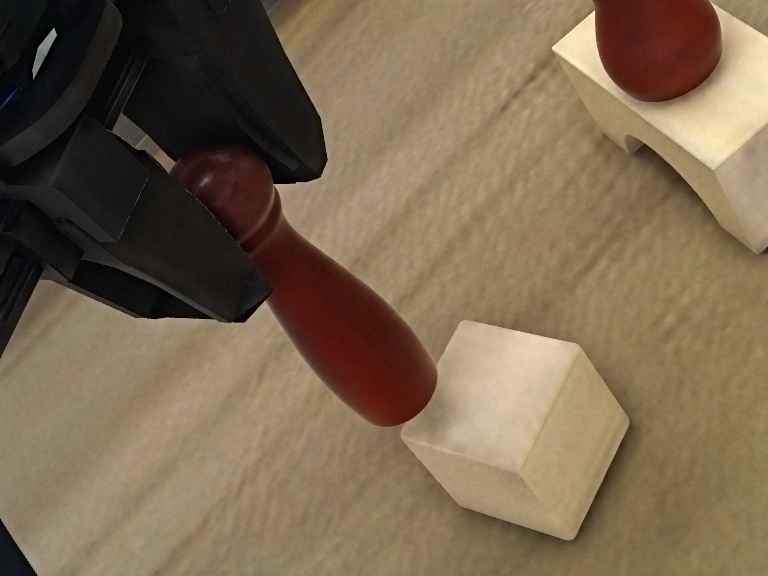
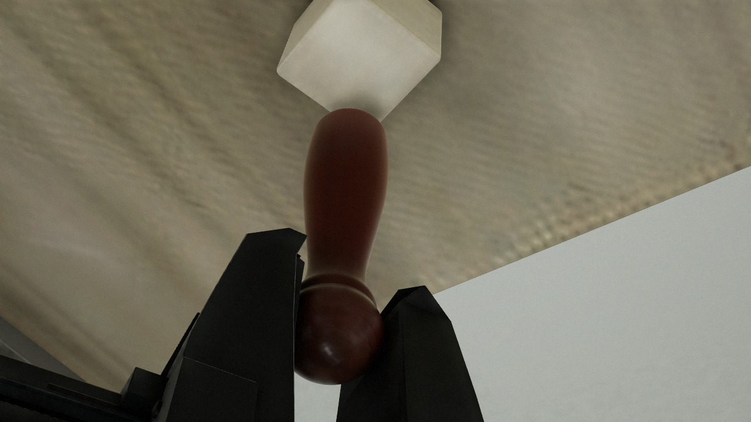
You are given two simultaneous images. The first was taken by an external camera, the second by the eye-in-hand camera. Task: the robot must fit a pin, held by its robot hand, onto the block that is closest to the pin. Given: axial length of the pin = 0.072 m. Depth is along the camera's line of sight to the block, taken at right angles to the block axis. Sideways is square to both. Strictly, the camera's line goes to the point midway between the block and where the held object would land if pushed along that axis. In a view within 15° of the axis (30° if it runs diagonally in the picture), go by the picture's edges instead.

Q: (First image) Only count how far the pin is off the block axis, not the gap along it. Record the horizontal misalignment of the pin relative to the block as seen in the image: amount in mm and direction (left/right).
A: 12.6 mm left
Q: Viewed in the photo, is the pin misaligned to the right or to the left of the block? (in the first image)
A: Left
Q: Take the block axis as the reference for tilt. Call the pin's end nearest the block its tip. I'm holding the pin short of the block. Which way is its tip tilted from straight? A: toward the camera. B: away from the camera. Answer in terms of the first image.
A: B
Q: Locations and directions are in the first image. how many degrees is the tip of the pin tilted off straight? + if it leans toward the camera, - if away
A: -2°
